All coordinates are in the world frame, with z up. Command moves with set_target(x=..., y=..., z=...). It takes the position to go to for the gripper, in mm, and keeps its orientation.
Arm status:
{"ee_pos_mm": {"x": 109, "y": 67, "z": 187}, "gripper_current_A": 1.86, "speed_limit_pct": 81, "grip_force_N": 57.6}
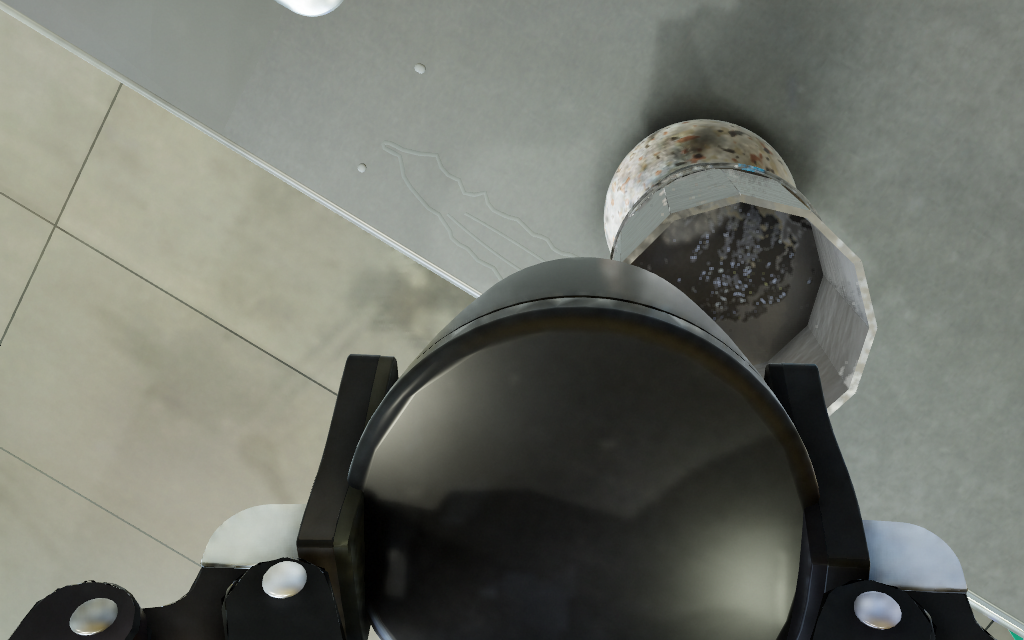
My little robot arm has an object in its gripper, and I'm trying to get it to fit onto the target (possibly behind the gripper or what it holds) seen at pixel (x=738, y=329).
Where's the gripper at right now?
{"x": 109, "y": 67, "z": 187}
